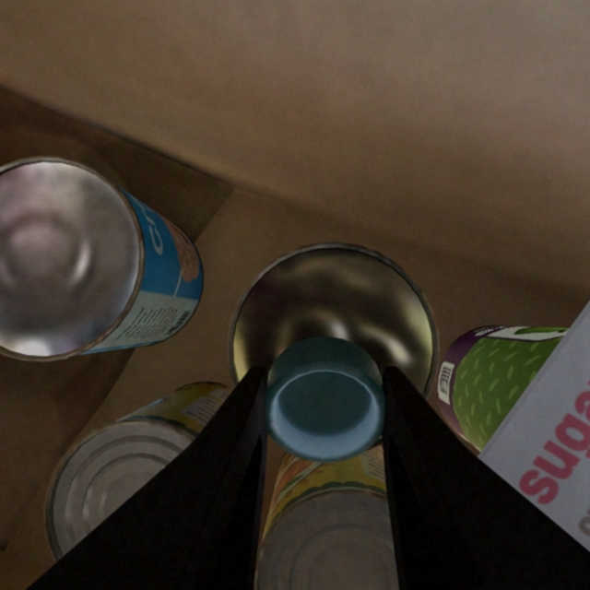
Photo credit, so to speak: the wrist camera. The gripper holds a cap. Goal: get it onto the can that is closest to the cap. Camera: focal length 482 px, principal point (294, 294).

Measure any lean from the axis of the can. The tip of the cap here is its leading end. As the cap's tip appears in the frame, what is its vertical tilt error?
Tip tilted up
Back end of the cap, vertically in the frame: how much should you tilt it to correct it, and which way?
27°, up
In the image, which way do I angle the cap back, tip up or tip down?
Tip down
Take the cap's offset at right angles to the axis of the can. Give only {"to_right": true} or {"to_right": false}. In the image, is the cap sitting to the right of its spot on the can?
{"to_right": false}
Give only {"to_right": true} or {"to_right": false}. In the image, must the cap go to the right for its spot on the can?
{"to_right": true}
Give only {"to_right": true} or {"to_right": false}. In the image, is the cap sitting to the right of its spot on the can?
{"to_right": false}
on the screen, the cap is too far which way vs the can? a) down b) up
a
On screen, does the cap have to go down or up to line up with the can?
Up
